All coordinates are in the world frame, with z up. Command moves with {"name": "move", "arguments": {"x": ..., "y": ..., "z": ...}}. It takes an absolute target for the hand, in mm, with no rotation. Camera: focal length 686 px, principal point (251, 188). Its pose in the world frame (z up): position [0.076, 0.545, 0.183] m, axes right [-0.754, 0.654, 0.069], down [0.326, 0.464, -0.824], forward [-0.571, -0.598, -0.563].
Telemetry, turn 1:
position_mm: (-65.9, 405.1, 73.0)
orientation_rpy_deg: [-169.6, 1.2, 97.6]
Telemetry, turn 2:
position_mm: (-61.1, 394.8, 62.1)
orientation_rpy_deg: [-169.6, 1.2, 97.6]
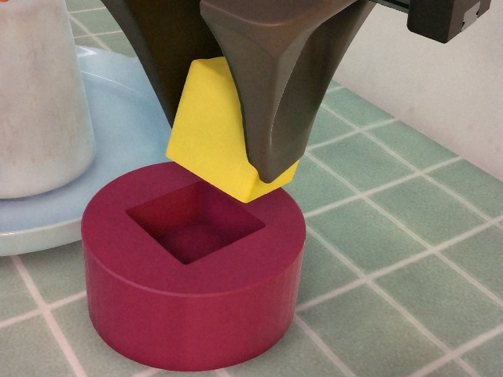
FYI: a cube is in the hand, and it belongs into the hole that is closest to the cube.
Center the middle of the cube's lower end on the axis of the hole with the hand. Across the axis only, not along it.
{"name": "move", "arguments": {"x": -48.4, "y": 392.2, "z": 62.1}}

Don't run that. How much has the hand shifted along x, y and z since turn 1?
(4.8, -10.3, -10.9)
